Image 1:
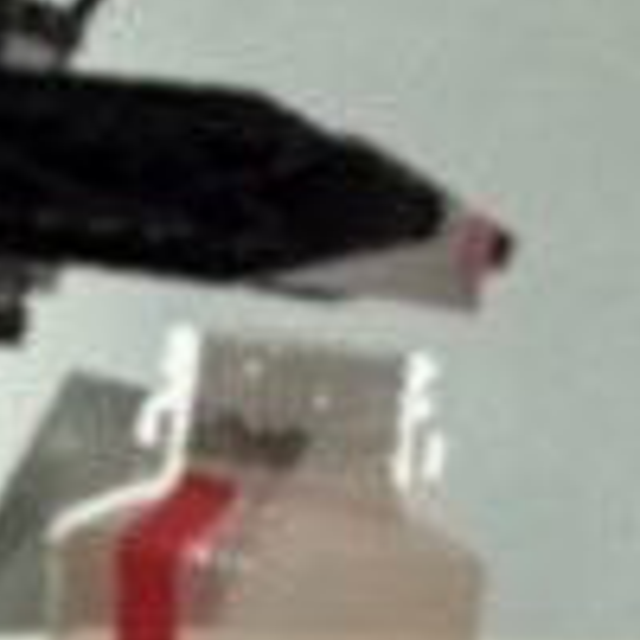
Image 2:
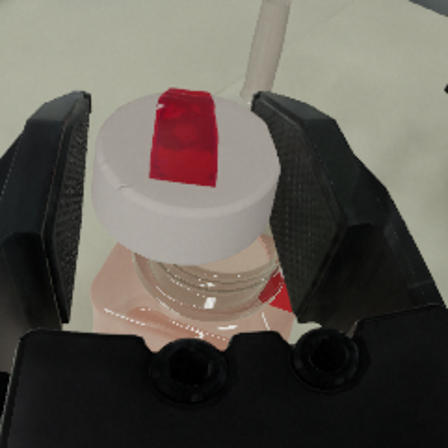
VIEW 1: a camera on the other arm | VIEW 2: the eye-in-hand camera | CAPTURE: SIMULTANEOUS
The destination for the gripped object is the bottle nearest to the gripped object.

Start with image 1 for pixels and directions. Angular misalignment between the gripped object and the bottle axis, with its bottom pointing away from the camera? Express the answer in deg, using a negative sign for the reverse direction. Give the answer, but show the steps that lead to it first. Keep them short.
If it were straight, the gripped object would be seen about 89° from end-on
It's seen about 90° from end-on
Its top leans 90 - 89 = 1° away from the camera, so its bottom points towards the camera
Answer: -1

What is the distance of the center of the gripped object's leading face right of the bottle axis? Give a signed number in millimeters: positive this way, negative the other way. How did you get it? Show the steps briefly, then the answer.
Bottom at (339, 292), bottle at (305, 342)
Gap along the axis ≈ 7.7 mm
Pushed straight on, it lands at (332, 342)
Its miss has a component of 26.6 px right
Scale that way ≈ 7.14 px/mm
Offset = 26.6 / 7.14 = 3.7 mm
Answer: 3.7

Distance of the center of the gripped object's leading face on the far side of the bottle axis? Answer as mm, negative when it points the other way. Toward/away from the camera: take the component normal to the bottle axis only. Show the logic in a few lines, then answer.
Image 1: bottom at (339, 292), bottle at (305, 342)
Image 2: bottom at (183, 190), bottle at (223, 214)
Let g be the gap along the axis, d the offset away from image 1's camera, and s the offset to the right in image 1
s ≈ 3.7 mm
In image 1 it looks 8.2 mm out along the axis: 1.0 g + 0.05 d = 8.2
In image 2 it looks -10.1 mm across the axis (right is positive): -0.79 d - 0.61 s = -10.1
Solving: g = 7.7 mm, d = 9.9 mm
Answer: 9.9

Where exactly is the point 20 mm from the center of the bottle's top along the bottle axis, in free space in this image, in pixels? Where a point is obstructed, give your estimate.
(325, 207)

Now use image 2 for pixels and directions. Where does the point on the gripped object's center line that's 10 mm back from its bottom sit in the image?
(188, 158)

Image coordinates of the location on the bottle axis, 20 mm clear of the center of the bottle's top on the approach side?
(241, 153)

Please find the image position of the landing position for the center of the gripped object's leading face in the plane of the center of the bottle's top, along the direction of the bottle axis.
(179, 212)
